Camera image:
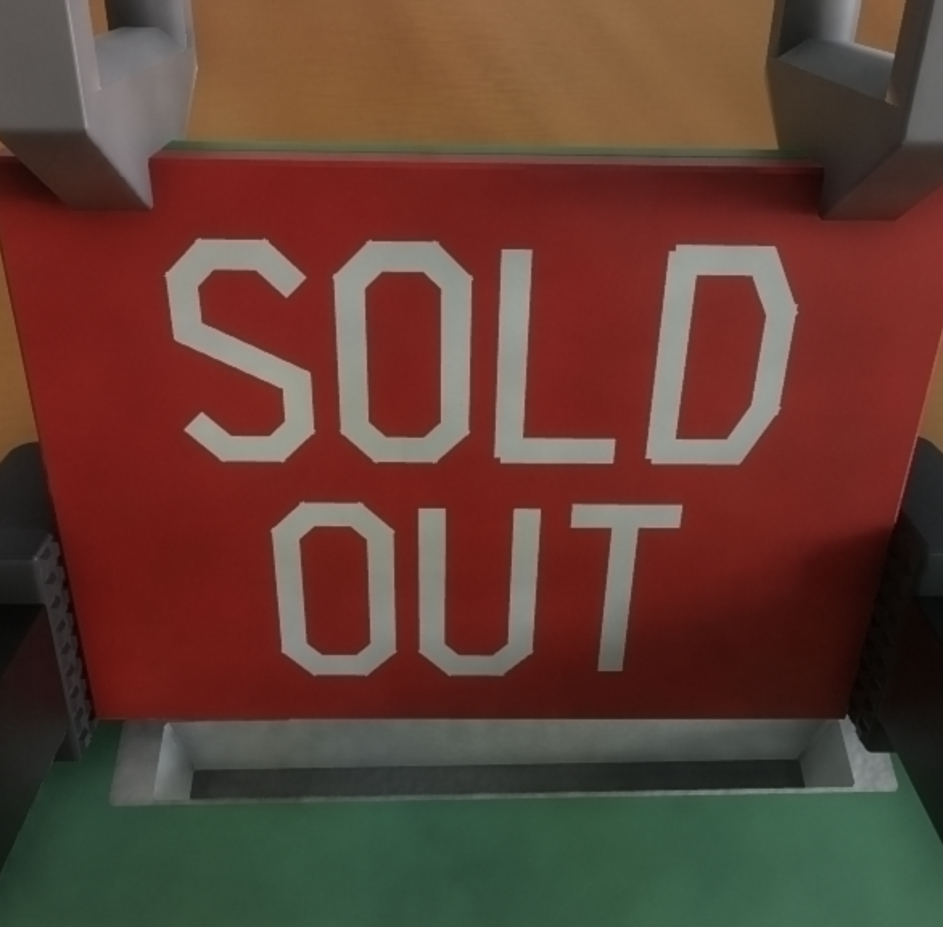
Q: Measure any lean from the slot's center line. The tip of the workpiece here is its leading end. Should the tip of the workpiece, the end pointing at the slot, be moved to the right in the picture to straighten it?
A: No
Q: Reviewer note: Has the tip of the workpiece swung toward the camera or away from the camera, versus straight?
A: The tip has swung 25.7° toward the camera.
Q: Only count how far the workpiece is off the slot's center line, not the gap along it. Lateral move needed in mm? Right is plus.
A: 3.0 mm
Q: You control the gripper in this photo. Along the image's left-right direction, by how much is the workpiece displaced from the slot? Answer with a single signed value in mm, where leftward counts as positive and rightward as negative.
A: +3.0 mm
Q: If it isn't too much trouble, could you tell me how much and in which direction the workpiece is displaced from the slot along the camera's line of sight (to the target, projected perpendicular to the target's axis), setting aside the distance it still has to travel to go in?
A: 1.4 mm away from the camera
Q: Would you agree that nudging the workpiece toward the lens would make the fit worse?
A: No
